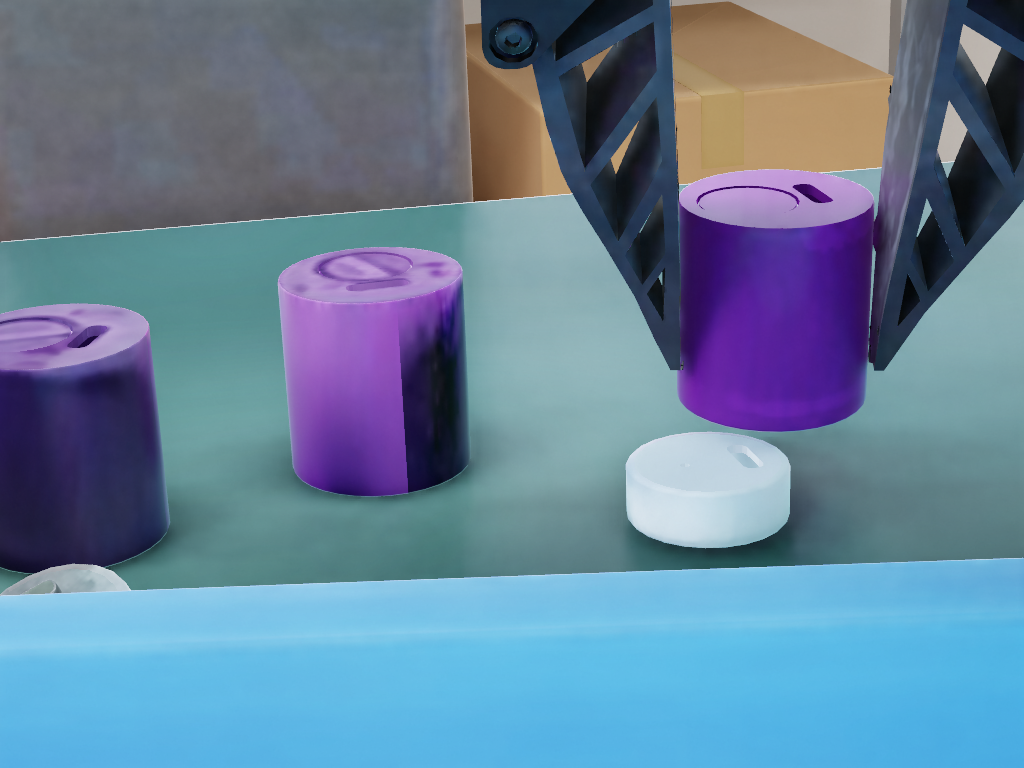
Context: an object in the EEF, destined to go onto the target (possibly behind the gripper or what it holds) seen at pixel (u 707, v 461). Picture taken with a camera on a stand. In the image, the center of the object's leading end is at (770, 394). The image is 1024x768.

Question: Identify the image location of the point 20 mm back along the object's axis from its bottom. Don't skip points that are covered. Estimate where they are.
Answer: (774, 265)
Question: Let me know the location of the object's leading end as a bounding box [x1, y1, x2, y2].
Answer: [677, 358, 865, 432]
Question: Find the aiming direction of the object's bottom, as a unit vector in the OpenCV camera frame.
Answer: [0.03, 0.92, 0.39]
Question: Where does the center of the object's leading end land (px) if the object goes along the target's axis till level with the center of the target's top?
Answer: (770, 420)
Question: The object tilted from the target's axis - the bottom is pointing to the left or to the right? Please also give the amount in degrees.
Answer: 1° left
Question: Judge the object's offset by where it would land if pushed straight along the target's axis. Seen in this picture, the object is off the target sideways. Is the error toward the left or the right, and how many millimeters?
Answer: Toward the right, 9.0 mm
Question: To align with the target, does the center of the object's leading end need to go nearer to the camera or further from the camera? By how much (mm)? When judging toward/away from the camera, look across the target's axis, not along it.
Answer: 15.4 mm nearer
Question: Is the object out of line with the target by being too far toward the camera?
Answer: No
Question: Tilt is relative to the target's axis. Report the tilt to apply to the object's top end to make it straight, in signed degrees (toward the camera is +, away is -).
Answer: -2°
